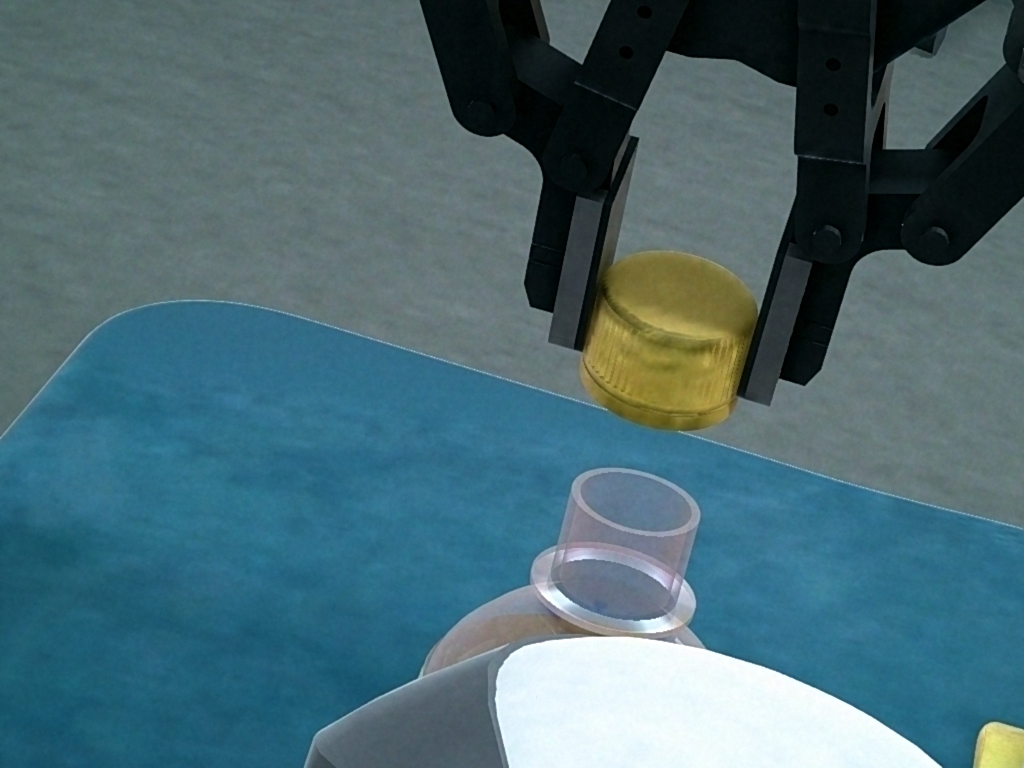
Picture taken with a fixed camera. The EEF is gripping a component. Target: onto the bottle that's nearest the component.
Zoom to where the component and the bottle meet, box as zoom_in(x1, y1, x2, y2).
zoom_in(490, 230, 850, 590)
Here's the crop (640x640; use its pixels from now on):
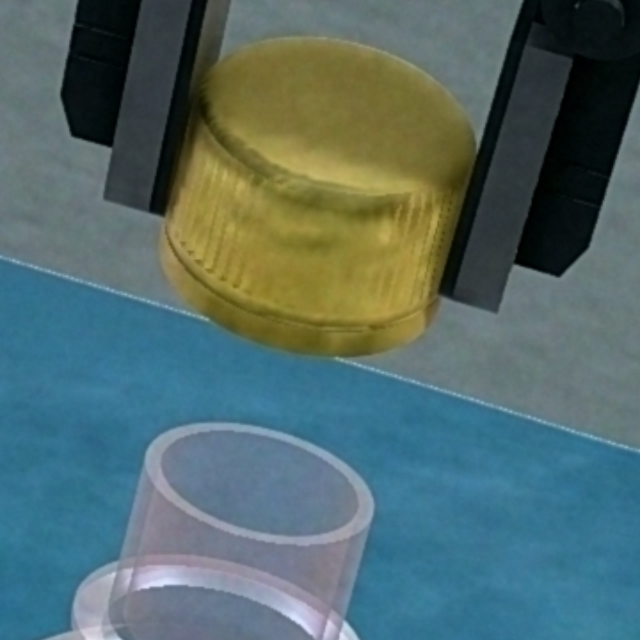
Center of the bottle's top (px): [260, 481]
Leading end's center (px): [300, 268]
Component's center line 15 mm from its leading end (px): [329, 153]
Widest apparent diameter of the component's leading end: 289 px
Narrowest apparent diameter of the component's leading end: 165 px
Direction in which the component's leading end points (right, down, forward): [-0.17, 0.79, 0.58]
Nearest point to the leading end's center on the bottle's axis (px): [315, 281]
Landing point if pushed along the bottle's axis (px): [246, 468]
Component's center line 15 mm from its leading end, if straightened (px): [335, 143]
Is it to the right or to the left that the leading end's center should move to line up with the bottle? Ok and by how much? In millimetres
1.8 mm right
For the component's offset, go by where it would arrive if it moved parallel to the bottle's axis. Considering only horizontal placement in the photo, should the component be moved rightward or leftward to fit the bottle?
It should be moved rightward.
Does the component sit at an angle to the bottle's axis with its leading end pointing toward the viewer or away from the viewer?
Away
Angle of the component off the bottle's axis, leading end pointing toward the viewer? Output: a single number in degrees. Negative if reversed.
-9
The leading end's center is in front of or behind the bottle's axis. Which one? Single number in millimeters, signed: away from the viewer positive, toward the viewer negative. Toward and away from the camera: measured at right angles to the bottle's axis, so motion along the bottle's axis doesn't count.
2.0
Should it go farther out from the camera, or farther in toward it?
Farther in toward the camera, 2.0 mm.
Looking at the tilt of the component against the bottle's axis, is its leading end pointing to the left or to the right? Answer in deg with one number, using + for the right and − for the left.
1
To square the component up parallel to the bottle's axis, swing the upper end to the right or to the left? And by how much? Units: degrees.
1 degree right
